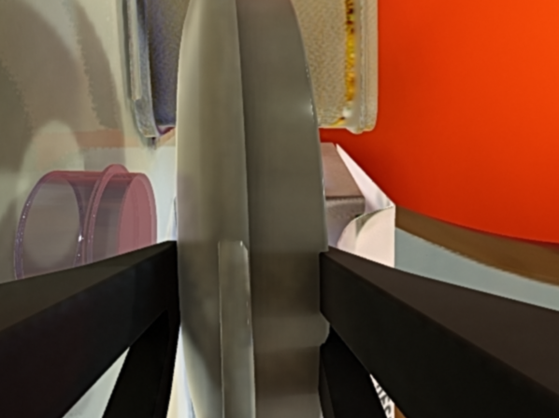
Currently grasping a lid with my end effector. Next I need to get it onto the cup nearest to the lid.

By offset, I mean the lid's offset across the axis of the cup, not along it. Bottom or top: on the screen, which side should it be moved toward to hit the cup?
bottom

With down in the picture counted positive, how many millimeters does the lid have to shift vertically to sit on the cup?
14.4 mm

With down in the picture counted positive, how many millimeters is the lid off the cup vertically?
-14.4 mm

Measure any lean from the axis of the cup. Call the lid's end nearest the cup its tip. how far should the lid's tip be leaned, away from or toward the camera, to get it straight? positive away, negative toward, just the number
+7°

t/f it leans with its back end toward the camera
false
